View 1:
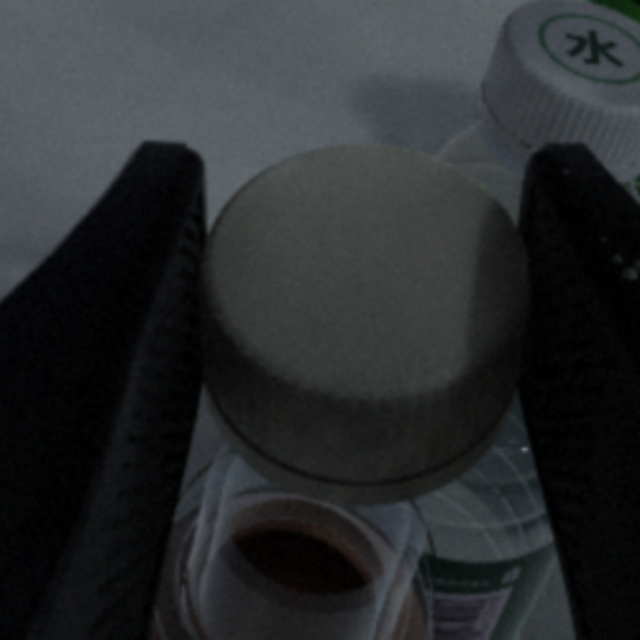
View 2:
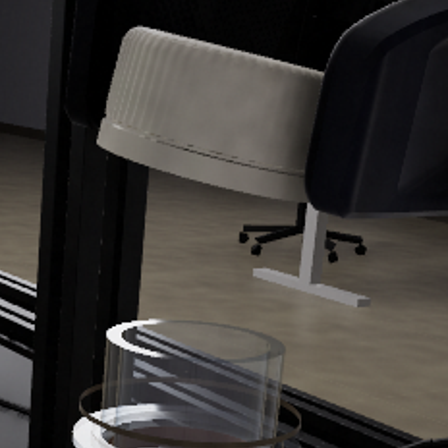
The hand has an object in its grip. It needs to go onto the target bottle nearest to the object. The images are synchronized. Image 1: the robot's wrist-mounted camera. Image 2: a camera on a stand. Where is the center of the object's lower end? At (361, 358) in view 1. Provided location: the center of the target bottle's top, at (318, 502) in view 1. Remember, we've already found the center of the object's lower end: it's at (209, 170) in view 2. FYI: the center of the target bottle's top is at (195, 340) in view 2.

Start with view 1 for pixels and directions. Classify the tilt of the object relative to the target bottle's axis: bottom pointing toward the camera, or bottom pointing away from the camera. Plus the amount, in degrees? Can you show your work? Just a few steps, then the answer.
If it were straight, the object would be seen about 41° from end-on
It's seen about 36° from end-on
Its upper end leans 41 - 36 = 5° toward the camera, so its bottom points away from the camera
Final answer: 5° away
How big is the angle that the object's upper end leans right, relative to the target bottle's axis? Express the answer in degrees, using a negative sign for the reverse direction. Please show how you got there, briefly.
Bottom at (361, 358)
10 mm back along its center line: (364, 294)
If it were straight, that would be at (381, 290)
The difference has a component of 14.8 px left
At about 10.37 px/mm, that's 14.8 / 10.37 = 1.4 mm
Its upper end leans asin(1.4 / 10) = 8° that way, so its bottom points right
Final answer: -8
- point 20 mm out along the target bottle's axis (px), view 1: (352, 385)
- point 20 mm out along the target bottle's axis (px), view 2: (208, 198)
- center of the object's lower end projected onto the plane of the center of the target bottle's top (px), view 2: (194, 340)
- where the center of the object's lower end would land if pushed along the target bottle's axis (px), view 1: (319, 500)
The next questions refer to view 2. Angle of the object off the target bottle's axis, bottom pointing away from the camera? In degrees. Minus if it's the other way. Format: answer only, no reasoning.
1
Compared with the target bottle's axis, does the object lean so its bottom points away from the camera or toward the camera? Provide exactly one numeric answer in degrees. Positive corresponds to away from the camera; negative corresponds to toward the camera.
1
